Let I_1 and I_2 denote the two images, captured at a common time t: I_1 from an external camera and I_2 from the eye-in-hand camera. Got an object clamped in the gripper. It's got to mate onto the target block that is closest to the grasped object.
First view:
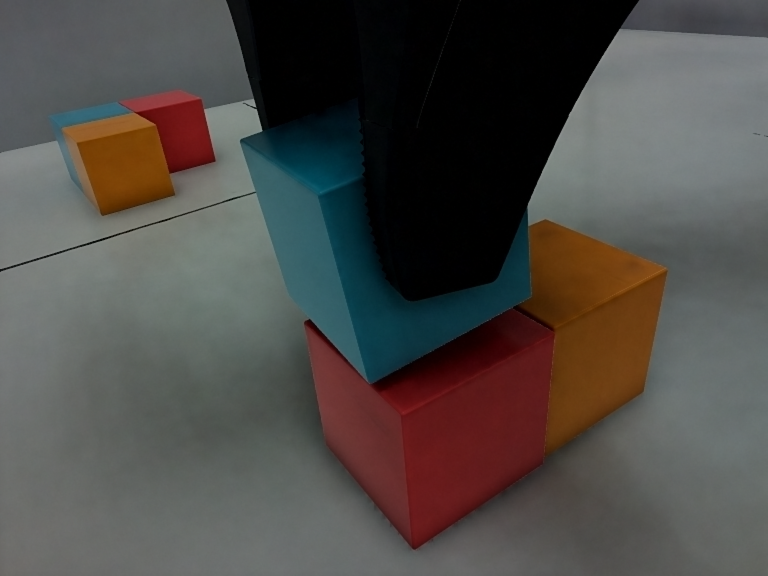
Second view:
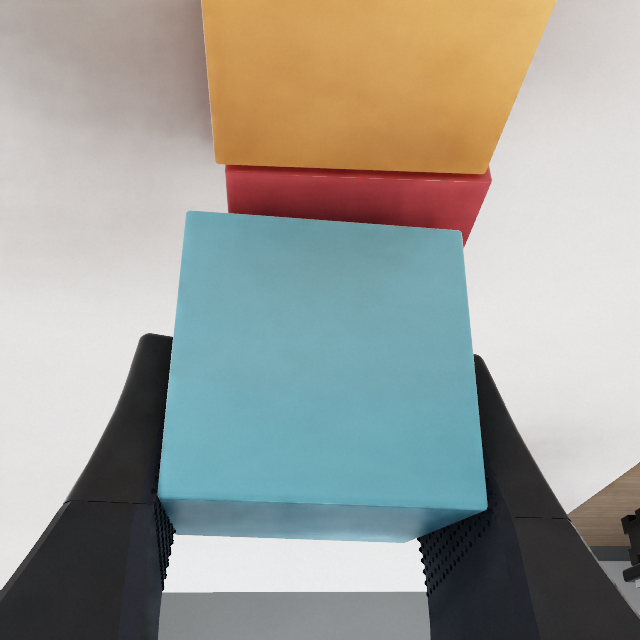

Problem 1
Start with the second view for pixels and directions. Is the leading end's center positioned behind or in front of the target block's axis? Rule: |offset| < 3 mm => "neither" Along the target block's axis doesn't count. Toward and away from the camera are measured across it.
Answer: neither
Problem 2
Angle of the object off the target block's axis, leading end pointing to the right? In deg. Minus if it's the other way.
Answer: 1
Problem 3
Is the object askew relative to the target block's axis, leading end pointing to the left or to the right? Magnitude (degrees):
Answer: Right, 1°
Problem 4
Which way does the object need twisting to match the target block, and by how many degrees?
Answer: Counterclockwise, 4°
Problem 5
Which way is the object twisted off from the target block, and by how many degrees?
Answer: Clockwise, 4°
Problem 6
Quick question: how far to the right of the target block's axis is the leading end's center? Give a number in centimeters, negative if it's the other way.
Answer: -0.7
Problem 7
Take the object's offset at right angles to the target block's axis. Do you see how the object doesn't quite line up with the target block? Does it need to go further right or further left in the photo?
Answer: It needs to go further right.
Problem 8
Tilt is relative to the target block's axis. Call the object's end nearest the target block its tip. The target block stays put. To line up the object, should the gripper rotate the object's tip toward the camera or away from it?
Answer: Rotate the tip 7° away from the camera.
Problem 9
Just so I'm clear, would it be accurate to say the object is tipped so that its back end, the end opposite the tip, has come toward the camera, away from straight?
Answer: No
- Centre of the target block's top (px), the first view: (423, 326)
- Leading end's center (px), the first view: (402, 296)
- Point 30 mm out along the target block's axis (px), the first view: (417, 199)
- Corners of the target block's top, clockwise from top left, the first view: (301, 320), (438, 264), (557, 331), (402, 416)
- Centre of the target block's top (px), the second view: (347, 256)
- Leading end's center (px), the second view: (309, 281)
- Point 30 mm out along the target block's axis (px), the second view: (353, 419)
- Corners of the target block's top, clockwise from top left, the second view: (222, 170), (495, 180), (437, 318), (234, 314)
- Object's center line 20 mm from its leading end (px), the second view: (308, 395)
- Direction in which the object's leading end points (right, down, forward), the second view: [0.00, -0.91, 0.41]
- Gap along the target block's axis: 0.5 cm
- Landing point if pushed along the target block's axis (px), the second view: (309, 258)
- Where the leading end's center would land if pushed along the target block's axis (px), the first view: (403, 315)
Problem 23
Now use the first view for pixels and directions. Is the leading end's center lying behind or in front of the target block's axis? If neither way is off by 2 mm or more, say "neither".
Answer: Behind
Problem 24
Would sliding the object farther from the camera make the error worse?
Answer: Yes
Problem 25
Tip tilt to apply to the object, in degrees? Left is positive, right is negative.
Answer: +6°
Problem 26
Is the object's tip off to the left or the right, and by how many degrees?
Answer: The right, 6°
